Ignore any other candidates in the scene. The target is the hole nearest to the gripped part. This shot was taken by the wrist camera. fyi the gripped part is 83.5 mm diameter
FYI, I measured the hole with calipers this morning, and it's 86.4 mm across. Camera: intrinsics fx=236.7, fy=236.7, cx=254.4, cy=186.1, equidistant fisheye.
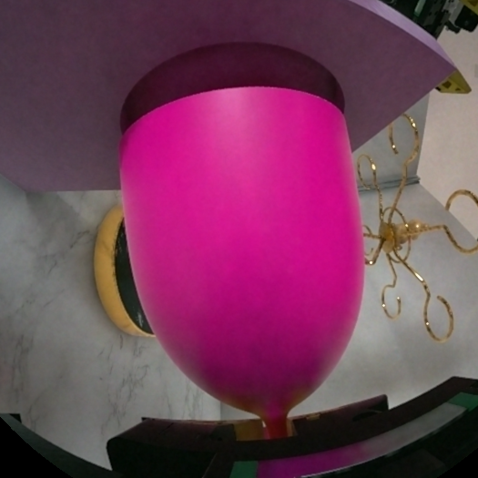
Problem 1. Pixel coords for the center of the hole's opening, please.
(234, 134)

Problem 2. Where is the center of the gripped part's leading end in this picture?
(233, 150)

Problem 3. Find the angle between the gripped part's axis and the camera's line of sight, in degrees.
71

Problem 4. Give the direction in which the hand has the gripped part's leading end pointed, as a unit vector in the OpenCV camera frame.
[-0.14, -0.98, 0.17]

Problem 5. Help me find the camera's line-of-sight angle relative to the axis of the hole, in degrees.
58

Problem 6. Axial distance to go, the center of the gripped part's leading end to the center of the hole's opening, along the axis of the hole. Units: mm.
6.7 mm

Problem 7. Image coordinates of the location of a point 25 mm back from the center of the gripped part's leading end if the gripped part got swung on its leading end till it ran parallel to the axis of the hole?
(241, 215)

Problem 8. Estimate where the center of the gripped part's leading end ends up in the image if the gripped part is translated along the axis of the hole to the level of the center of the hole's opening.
(232, 135)

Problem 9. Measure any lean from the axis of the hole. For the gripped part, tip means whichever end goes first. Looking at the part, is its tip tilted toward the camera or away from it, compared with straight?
toward

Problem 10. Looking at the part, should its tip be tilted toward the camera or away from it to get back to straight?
away

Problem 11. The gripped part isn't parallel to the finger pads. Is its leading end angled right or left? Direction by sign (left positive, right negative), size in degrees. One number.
0

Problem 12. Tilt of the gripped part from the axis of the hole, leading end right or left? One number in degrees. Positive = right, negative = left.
-1
